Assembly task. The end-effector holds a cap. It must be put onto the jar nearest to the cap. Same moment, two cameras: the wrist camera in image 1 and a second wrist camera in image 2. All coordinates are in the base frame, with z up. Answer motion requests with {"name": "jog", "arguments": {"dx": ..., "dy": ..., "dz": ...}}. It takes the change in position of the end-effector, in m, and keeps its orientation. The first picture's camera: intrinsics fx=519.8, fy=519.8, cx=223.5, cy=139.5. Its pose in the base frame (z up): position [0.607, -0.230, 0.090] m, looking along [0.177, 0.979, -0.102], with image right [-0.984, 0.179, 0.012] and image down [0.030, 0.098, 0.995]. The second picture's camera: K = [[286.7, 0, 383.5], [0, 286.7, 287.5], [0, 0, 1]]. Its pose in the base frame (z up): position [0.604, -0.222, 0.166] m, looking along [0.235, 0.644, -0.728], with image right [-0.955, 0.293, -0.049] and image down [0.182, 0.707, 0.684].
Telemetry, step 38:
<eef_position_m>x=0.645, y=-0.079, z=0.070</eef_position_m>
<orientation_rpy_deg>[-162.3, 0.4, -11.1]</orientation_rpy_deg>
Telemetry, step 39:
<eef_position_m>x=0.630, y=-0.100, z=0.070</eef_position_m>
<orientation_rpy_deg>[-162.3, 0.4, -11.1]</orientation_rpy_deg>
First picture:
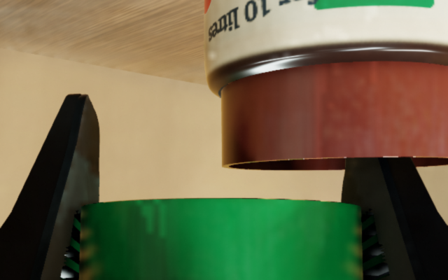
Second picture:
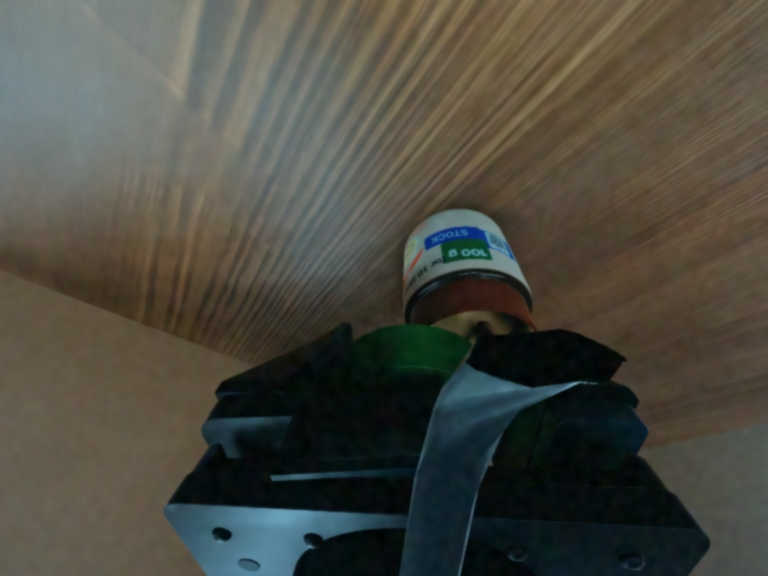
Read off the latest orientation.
[-162.3, 0.4, -11.1]
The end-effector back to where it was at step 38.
{"name": "jog", "arguments": {"dx": 0.015, "dy": 0.021, "dz": 0.000}}
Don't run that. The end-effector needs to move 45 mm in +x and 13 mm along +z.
{"name": "jog", "arguments": {"dx": 0.045, "dy": 0.000, "dz": 0.013}}
